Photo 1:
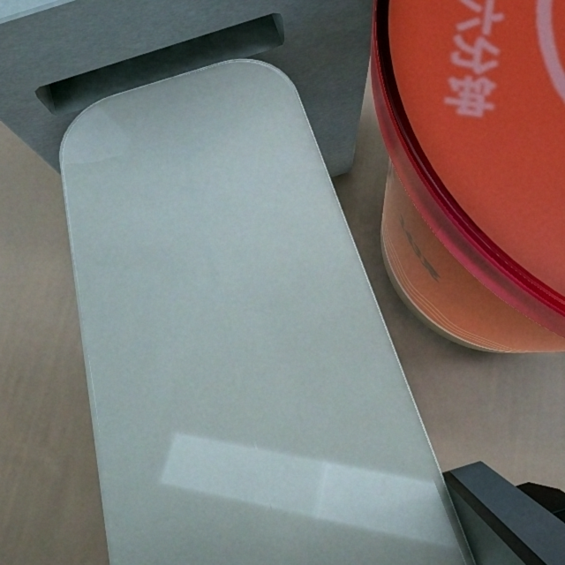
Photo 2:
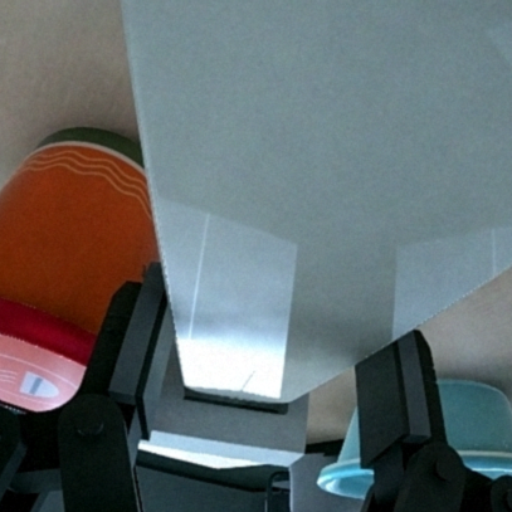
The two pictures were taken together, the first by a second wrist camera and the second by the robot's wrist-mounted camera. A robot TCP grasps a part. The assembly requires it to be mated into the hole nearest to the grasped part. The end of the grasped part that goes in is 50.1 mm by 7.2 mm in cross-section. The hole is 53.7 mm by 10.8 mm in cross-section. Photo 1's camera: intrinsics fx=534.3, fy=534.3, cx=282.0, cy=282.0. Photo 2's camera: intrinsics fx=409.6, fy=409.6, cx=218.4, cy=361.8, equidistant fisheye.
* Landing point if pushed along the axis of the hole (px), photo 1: [164, 71]
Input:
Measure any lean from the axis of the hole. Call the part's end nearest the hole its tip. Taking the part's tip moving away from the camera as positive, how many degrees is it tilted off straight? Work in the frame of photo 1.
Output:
10.3°
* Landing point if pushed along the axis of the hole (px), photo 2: [235, 393]
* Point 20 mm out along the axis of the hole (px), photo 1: [188, 147]
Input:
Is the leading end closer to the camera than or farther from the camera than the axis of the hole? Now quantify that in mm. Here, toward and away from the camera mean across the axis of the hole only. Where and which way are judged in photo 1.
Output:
Farther, 2 mm
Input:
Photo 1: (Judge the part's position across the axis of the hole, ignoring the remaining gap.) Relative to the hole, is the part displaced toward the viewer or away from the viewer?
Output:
Away from the viewer
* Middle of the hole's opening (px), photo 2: [234, 397]
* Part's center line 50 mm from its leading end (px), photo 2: [249, 370]
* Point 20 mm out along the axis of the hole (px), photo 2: [238, 382]
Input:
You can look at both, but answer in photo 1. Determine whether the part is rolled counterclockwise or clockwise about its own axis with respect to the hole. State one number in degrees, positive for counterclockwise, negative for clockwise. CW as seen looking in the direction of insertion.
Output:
0.7
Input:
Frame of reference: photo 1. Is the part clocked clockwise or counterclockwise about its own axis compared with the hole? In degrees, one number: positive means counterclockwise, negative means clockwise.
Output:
0.7
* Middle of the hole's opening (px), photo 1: [164, 66]
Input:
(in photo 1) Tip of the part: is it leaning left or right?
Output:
Right.
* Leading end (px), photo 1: [169, 87]
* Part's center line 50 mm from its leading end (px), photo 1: [221, 293]
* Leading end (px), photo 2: [236, 391]
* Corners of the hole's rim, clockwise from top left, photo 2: [182, 378], [289, 395], [287, 415], [178, 398]
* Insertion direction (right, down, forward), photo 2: [-0.05, 0.39, 0.92]
